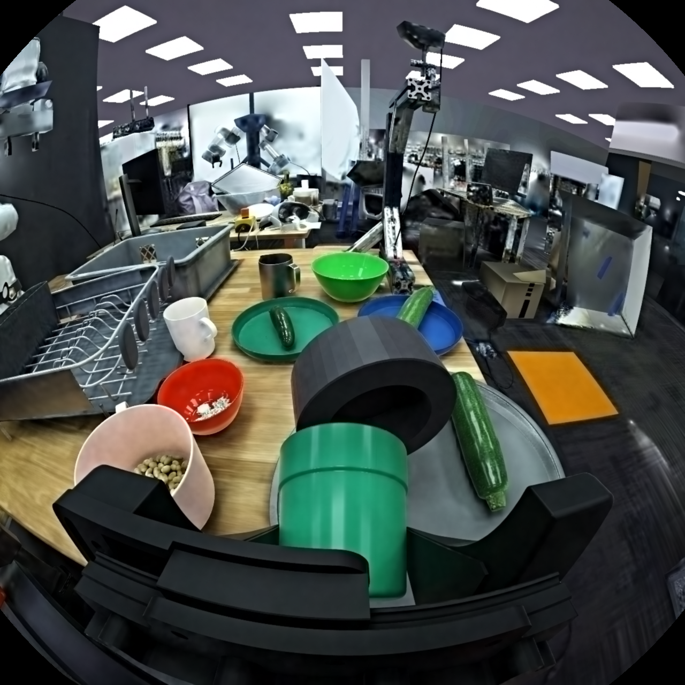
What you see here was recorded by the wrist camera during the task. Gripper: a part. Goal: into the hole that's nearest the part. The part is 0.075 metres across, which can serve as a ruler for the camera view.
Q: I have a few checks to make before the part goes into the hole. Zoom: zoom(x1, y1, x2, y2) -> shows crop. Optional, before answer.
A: zoom(180, 260, 550, 630)
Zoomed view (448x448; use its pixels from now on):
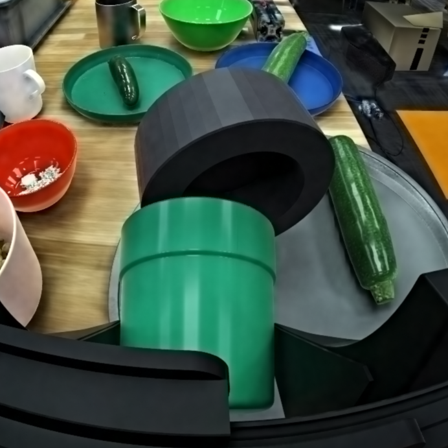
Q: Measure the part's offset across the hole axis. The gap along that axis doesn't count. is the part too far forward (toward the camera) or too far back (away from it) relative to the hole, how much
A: too far forward, 16.9 mm
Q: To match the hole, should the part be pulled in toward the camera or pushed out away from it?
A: Pushed out
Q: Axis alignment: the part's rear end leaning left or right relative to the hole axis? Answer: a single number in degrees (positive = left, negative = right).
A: 12
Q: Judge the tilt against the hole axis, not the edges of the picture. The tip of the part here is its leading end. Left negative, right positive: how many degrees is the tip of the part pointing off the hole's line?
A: 12°
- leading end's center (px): (197, 241)
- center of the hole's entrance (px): (243, 199)
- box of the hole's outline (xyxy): [178, 151, 304, 237]
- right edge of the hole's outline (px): (304, 178)
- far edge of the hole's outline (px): (250, 232)
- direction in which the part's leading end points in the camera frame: [0.01, -0.61, 0.80]
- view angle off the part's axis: 60°
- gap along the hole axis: 28.2 mm
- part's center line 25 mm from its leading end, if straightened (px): (208, 285)
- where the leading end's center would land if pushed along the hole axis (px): (187, 198)
